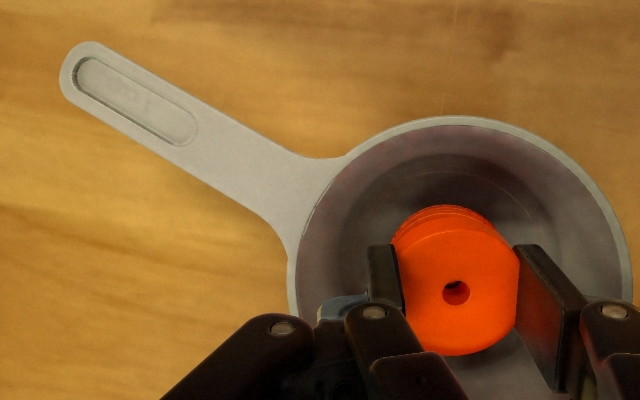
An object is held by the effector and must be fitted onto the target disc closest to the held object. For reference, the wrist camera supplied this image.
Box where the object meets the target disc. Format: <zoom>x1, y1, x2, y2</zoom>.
<zoom>310, 120, 580, 390</zoom>
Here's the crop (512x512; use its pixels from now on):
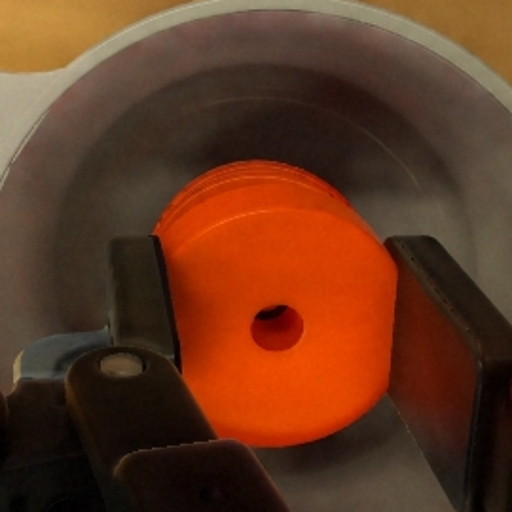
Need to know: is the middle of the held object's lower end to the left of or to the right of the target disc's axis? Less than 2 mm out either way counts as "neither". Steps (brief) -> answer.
Leading end at (264, 301), target disc at (260, 291)
Gap along the axis ≈ 10.8 mm
Pushed straight on, it lands at (261, 291)
Its miss has a component of 0.9 px right
Scale that way ≈ 6.53 px/mm
Offset = 0.9 / 6.53 = 0.1 mm
Final answer: neither
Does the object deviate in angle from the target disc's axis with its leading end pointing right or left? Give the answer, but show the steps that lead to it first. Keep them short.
Leading end at (264, 301)
10 mm back along its center line: (276, 333)
If it were straight, that would be at (266, 311)
The difference has a component of 9.9 px right
At about 7.37 px/mm, that's 9.9 / 7.37 = 1.3 mm
Its rear end leans asin(1.3 / 10) = 7° that way, so its leading end points left
Final answer: Left
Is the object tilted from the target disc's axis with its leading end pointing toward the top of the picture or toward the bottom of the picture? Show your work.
Leading end at (264, 301)
10 mm back along its center line: (276, 333)
If it were straight, that would be at (266, 311)
The difference has a component of 22.3 px toward the bottom of the picture
At about 7.19 px/mm, that's 22.3 / 7.19 = 3.1 mm
Its rear end leans asin(3.1 / 10) = 18° that way, so its leading end points toward the top of the picture
Final answer: Up
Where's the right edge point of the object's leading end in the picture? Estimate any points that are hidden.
(393, 296)
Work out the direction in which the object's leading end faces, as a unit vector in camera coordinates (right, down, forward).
[0.04, -0.32, 0.95]
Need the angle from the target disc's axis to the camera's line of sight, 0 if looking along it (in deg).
8°
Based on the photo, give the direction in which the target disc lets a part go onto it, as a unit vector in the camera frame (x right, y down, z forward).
[0.18, -0.01, 0.98]
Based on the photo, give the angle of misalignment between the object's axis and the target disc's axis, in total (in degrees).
20°
